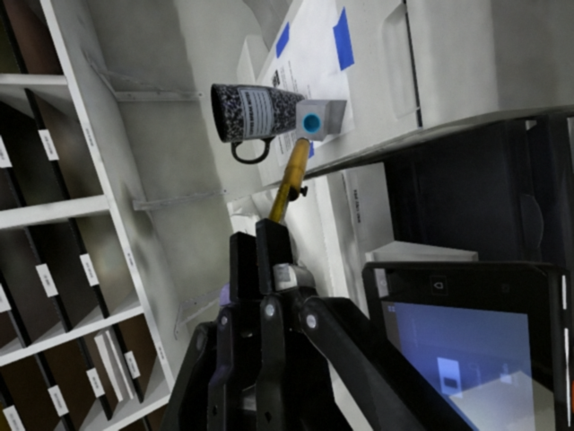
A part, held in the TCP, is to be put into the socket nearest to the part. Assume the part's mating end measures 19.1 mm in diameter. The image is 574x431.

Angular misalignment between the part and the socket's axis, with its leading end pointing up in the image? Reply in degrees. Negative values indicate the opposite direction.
1.2
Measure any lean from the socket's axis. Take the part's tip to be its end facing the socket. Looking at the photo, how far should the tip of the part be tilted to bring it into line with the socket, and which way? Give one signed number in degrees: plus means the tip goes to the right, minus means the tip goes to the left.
10.6°
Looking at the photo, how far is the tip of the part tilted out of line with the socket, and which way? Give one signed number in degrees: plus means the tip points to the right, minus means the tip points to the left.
-10.6°
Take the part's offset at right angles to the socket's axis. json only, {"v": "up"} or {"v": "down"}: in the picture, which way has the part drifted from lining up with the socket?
{"v": "down"}
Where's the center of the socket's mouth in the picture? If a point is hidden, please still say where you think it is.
(311, 123)
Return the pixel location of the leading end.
(304, 139)
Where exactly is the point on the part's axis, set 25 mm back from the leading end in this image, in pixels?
(302, 146)
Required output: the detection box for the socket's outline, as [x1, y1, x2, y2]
[303, 114, 319, 132]
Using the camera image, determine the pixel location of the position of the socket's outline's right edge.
(319, 124)
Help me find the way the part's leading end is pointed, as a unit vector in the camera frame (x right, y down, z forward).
[0.18, -0.66, 0.73]
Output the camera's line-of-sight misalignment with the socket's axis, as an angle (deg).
20.6°
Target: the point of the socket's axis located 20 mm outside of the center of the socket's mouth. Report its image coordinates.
(307, 127)
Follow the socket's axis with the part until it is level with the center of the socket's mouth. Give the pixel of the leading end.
(310, 132)
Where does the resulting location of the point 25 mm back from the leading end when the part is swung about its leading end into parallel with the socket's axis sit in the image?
(298, 146)
